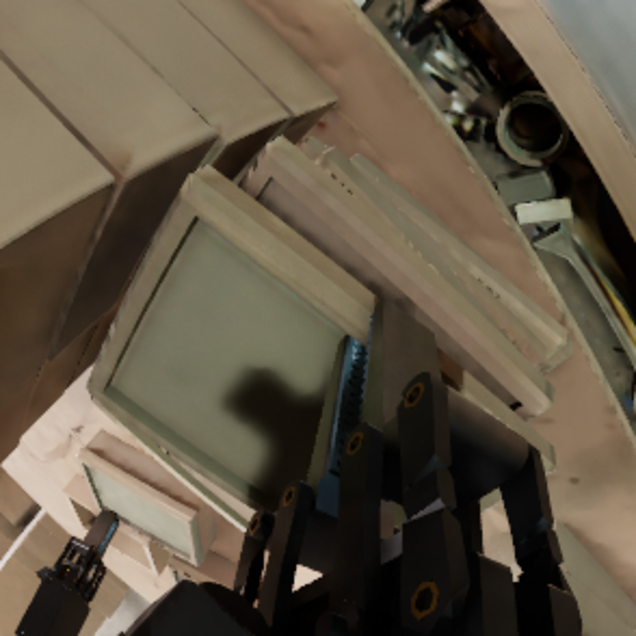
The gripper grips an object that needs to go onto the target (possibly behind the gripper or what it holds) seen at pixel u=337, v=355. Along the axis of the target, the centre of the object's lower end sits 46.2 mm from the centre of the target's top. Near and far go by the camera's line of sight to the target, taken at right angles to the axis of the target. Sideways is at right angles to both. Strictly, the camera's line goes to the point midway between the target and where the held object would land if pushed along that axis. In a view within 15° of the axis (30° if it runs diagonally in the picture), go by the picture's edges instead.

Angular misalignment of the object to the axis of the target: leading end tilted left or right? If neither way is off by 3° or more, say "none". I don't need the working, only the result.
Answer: Left

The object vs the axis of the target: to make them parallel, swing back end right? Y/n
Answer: No

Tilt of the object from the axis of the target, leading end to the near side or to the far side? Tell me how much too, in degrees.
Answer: Far side, 7°

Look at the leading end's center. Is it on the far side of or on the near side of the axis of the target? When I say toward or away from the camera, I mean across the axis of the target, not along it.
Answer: Near side

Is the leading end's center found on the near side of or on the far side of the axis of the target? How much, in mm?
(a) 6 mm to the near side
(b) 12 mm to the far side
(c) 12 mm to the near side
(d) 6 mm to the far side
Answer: a

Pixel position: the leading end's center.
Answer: [302, 409]

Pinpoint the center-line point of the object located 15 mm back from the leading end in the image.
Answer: [292, 432]

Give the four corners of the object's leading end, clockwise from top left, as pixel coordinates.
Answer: [206, 162], [555, 448], [368, 558], [97, 374]

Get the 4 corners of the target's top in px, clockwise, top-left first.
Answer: [265, 148], [549, 408], [388, 496], [169, 314]

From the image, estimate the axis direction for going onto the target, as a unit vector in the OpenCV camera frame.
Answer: [0.32, -0.62, 0.72]

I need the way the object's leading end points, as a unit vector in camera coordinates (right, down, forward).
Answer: [0.17, -0.60, 0.79]

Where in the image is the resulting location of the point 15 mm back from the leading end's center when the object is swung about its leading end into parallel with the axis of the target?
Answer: [287, 433]

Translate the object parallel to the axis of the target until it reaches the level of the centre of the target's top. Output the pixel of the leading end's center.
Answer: [342, 349]
